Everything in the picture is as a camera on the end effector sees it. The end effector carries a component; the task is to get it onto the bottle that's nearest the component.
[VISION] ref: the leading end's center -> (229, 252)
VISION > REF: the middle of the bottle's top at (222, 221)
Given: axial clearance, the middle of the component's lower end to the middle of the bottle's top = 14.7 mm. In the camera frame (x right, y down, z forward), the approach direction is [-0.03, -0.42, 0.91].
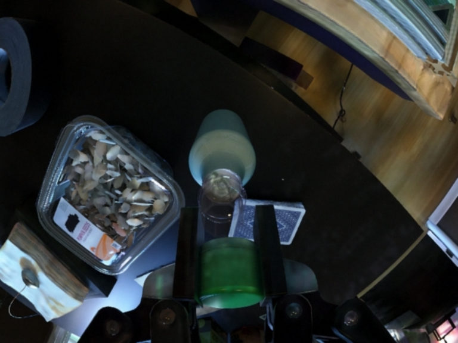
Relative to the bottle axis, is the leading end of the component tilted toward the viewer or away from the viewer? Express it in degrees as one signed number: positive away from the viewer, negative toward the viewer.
-16.9

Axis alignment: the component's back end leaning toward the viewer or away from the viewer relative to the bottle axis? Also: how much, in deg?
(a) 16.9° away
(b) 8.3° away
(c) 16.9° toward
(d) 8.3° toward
a

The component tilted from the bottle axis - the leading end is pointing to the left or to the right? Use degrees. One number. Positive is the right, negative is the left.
-0.5

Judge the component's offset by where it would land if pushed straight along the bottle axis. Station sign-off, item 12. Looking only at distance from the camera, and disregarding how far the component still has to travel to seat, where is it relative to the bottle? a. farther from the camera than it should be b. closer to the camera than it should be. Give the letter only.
a

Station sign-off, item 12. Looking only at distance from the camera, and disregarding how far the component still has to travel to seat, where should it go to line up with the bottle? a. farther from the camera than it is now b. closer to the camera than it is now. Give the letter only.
b

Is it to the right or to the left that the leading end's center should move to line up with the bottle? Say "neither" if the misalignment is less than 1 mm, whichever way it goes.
left

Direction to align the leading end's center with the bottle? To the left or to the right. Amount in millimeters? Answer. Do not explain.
left, 3 mm
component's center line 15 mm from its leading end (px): (230, 287)
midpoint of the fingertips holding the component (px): (227, 217)
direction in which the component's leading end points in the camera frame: [-0.03, -0.66, 0.75]
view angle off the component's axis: 62.4°
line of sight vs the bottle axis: 37.4°
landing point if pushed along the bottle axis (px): (228, 230)
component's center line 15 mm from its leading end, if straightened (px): (230, 282)
